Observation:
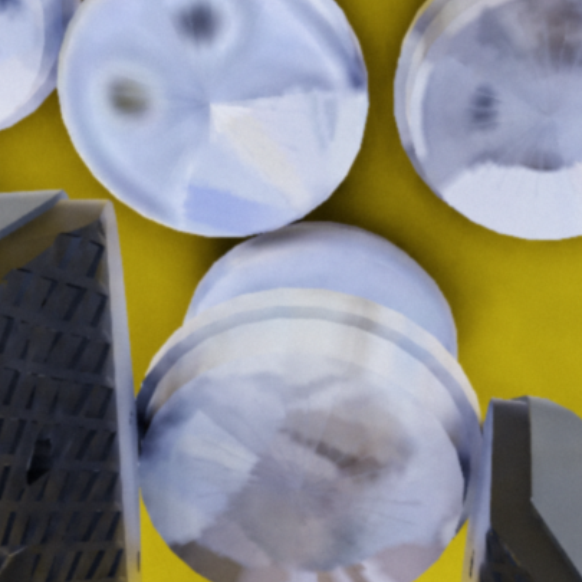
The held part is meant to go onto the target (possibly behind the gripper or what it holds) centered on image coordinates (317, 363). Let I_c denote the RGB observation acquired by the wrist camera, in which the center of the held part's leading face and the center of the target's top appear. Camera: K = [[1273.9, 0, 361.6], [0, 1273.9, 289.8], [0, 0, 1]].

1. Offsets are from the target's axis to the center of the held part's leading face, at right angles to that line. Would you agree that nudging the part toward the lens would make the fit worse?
Yes

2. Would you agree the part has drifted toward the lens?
Yes

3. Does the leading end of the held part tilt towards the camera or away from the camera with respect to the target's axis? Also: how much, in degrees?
1.1 degrees away
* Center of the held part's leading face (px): (309, 433)
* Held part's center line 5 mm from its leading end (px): (302, 476)
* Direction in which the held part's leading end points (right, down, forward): [0.07, -0.51, 0.86]
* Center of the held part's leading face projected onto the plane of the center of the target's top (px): (335, 281)
